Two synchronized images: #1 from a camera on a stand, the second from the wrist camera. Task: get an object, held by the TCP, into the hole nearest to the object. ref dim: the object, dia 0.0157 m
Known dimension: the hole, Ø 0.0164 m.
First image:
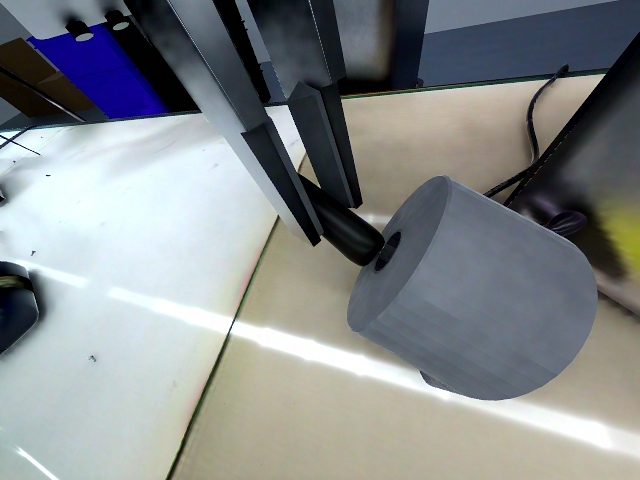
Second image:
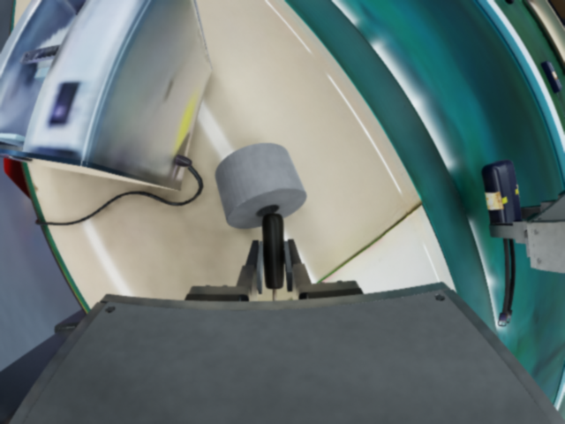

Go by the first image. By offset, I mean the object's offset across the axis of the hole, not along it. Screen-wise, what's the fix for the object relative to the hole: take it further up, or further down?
Take it further up on the screen.
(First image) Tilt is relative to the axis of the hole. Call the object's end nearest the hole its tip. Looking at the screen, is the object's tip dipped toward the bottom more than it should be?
Yes
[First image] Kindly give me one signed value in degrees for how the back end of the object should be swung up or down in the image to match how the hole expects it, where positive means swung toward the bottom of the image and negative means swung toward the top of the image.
+10°
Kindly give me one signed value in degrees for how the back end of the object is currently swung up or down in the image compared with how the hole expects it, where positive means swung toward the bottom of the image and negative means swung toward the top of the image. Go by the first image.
-10°
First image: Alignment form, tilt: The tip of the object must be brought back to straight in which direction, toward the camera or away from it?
The tip must be brought back 19° away from the camera.
